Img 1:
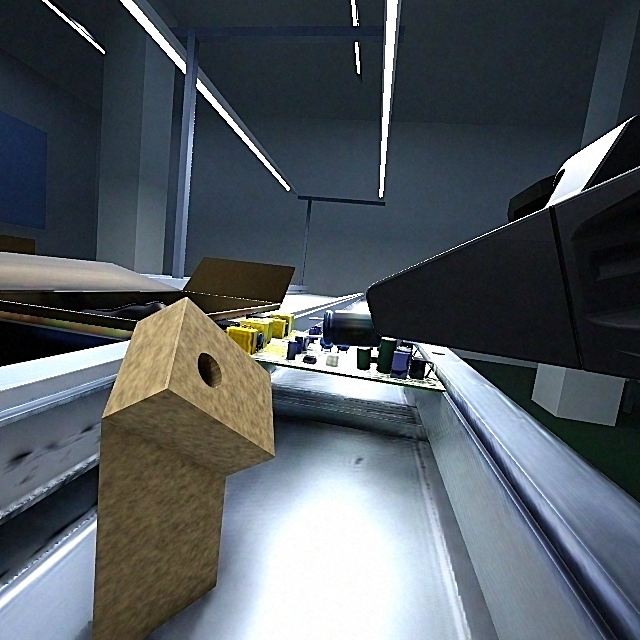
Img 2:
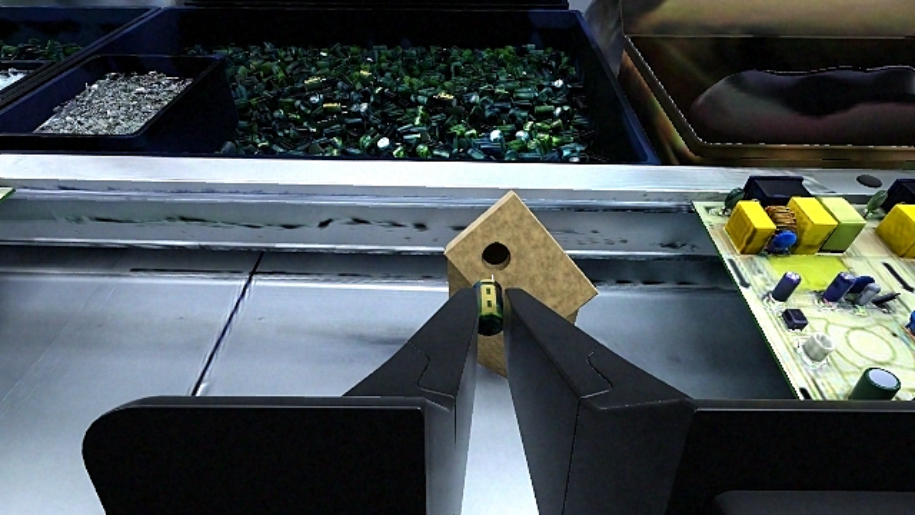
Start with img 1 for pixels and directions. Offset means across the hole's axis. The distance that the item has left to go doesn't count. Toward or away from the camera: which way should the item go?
Away from the camera
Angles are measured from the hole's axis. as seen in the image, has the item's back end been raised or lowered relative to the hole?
it's been lowered.
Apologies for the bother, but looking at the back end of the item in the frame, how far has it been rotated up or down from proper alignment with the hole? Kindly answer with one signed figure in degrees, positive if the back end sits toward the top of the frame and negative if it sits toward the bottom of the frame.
-26°
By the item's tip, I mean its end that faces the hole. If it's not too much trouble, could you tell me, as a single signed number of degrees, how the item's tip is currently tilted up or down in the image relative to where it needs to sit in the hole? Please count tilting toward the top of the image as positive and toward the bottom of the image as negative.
+26°
